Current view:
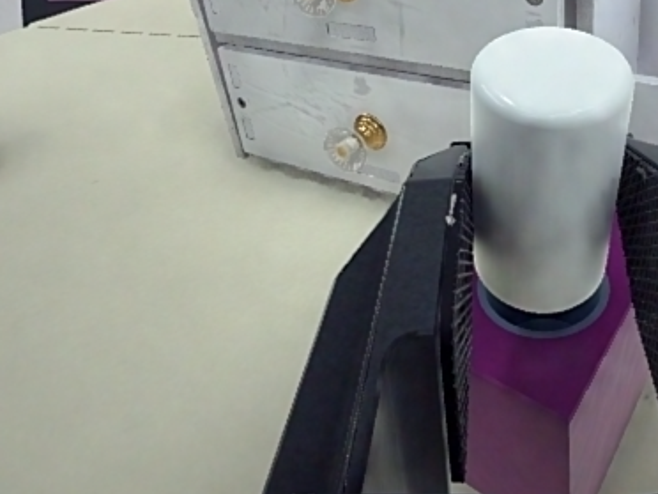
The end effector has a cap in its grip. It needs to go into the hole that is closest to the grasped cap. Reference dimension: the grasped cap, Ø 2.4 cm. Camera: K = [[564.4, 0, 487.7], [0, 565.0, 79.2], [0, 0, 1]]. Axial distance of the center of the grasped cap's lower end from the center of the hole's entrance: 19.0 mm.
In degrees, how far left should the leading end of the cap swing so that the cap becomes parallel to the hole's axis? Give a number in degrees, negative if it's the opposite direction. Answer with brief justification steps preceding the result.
Leading end at (539, 254)
30 mm back along its center line: (547, 131)
If it were straight, that would be at (533, 110)
The difference has a component of 13.4 px right
At about 6.38 px/mm, that's 13.4 / 6.38 = 2.1 mm
Its back end leans asin(2.1 / 30) = 4° that way, so its leading end points left
=> -4
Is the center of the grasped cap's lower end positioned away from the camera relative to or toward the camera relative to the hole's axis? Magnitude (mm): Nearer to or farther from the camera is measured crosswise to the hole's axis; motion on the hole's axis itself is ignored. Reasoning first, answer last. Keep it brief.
Leading end at (539, 254), hole at (542, 283)
Gap along the axis ≈ 19.0 mm
Pushed straight in, it lands at (542, 328)
Its miss has a component of 45.4 px toward the camera
Scale that way ≈ 3.78 px/mm
Offset = 45.4 / 3.78 = 12.0 mm
=> toward, 12.0 mm
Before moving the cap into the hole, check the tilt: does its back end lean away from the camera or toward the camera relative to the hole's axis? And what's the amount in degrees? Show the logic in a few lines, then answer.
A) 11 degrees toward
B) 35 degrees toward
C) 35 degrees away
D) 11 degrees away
Leading end at (539, 254)
30 mm back along its center line: (547, 131)
If it were straight, that would be at (533, 110)
The difference has a component of 17.9 px toward the camera
At about 3.11 px/mm, that's 17.9 / 3.11 = 5.8 mm
Its back end leans asin(5.8 / 30) = 11° that way, so its leading end points away from the camera
=> A
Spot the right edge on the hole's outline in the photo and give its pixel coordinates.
(601, 282)
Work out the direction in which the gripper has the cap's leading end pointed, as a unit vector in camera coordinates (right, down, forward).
[0.01, 0.81, 0.59]
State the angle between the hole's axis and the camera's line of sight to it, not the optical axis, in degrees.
45 degrees
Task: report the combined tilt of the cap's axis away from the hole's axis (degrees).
12 degrees
